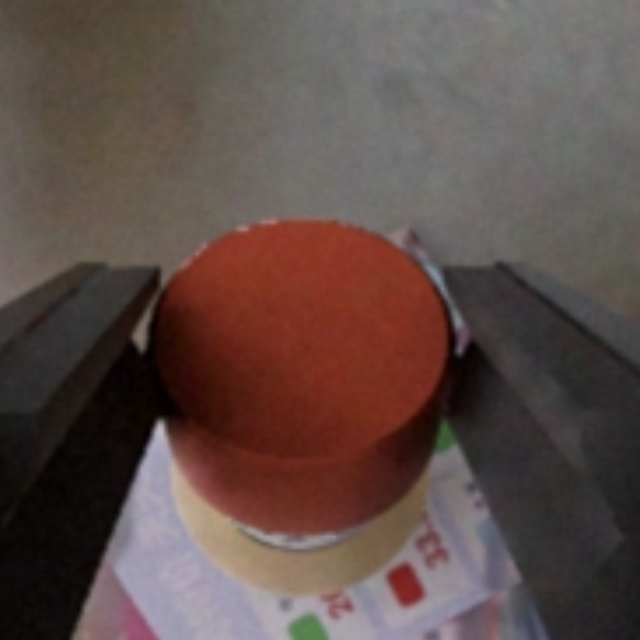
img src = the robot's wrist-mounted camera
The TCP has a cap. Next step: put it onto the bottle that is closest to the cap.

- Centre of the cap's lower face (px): (302, 408)
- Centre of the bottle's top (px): (300, 447)
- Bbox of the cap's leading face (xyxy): [164, 298, 439, 536]
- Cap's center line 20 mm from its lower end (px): (300, 328)
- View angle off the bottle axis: 6 degrees
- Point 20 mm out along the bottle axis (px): (301, 434)
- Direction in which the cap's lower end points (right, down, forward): [0.02, 0.39, 0.92]

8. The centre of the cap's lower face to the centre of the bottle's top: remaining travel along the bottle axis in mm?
Hard to tell when looking along the axis: about 22 to 40 mm. A side view would settle it.
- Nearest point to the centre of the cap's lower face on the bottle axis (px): (301, 425)
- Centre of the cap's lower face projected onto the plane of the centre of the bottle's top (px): (301, 433)

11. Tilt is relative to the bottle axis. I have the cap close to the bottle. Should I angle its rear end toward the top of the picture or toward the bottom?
Bottom

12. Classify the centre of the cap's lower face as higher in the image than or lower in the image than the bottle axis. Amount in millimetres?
Higher, 2.5 mm

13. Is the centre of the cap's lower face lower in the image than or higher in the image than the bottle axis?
Higher
